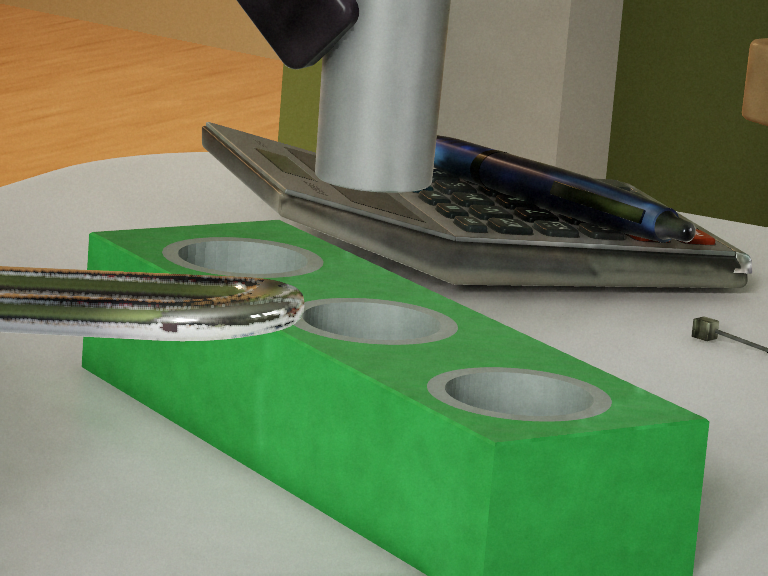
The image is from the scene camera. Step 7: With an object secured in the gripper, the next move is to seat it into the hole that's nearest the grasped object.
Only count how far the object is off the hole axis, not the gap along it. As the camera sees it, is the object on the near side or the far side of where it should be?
the far side
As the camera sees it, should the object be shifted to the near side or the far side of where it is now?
the near side
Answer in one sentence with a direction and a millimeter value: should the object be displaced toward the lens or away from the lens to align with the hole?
It should be displaced 6.4 mm toward the lens.
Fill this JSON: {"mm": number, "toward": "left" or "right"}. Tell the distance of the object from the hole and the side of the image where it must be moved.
{"mm": 2.2, "toward": "right"}
